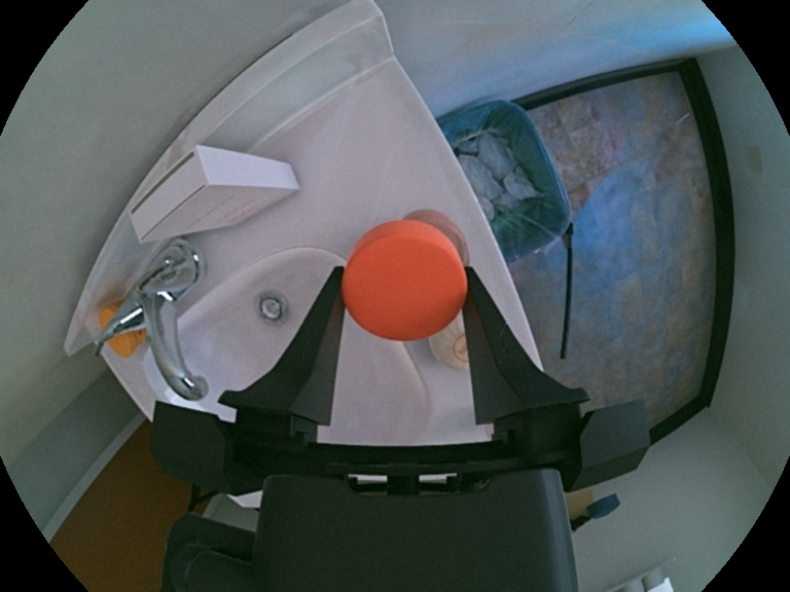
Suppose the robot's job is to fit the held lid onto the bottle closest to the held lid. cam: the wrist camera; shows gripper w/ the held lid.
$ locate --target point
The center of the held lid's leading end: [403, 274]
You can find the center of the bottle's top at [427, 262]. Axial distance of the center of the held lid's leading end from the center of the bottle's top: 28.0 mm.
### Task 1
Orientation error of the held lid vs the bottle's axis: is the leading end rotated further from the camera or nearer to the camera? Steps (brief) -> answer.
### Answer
Leading end at [403, 274]
10 mm back along its center line: [404, 285]
If it were straight, that would be at [402, 281]
The difference has a component of 3.6 px further from the camera
At about 2.07 px/mm, that's 3.6 / 2.07 = 1.7 mm
Its rear end leans asin(1.7 / 10) = 10° that way, so its leading end points nearer to the camera
=> nearer

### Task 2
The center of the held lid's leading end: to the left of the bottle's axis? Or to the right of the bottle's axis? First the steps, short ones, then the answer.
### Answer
Leading end at [403, 274], bottle at [427, 262]
Gap along the axis ≈ 28.0 mm
Pushed straight on, it lands at [406, 259]
Its miss has a component of 21.6 px to the left
Scale that way ≈ 1.74 px/mm
Offset = 21.6 / 1.74 = 12.4 mm
=> left
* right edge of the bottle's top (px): [469, 265]
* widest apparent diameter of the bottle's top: 84 px
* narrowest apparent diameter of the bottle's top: 80 px
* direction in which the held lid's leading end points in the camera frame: [0.00, -0.53, 0.84]
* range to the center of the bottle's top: 16.9 cm
